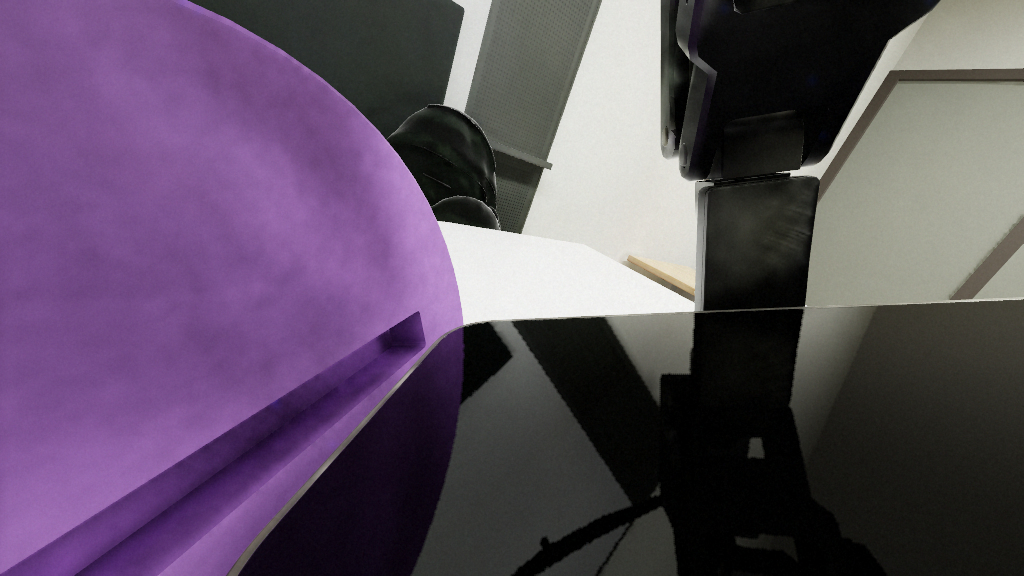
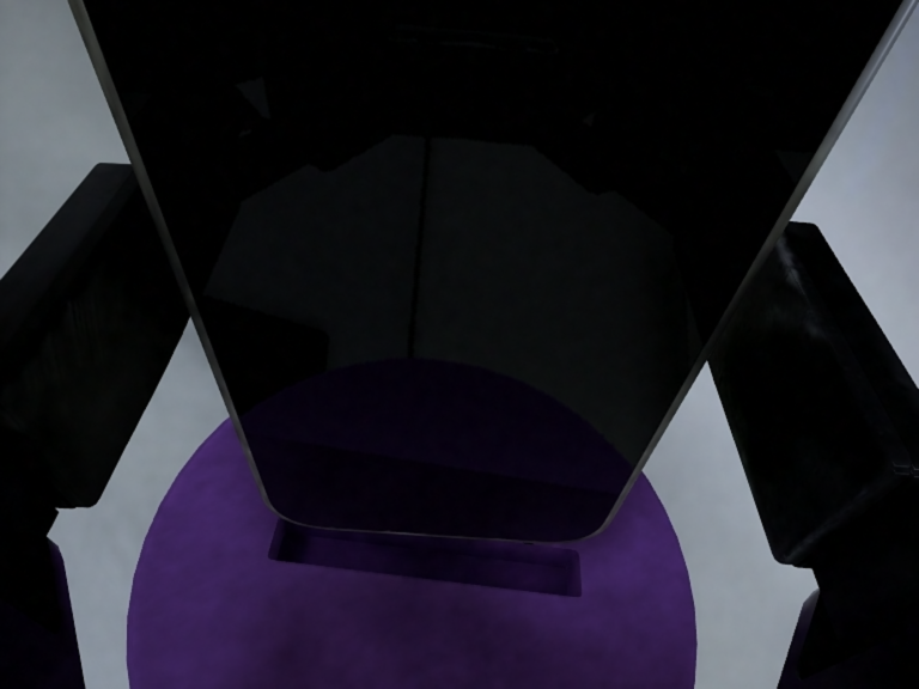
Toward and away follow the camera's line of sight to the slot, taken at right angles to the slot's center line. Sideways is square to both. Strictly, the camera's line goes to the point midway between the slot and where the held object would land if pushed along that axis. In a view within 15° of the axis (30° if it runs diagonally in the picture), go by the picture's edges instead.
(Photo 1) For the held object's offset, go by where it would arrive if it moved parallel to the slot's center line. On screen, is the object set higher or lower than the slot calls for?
lower

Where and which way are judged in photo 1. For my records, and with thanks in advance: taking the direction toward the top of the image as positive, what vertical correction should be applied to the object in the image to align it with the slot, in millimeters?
+2.4 mm

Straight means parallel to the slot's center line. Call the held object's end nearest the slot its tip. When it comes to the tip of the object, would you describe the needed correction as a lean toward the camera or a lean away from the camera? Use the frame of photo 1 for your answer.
Away

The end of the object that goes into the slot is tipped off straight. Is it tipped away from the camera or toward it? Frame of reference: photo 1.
toward

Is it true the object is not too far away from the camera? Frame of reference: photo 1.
No

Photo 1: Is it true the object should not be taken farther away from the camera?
Yes

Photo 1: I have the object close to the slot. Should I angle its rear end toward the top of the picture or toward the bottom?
Bottom

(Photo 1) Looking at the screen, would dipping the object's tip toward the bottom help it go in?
No

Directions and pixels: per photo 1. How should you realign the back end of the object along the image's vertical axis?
Tilt it down

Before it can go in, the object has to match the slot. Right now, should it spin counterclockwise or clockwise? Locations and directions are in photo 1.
clockwise

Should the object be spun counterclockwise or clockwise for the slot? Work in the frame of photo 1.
Clockwise
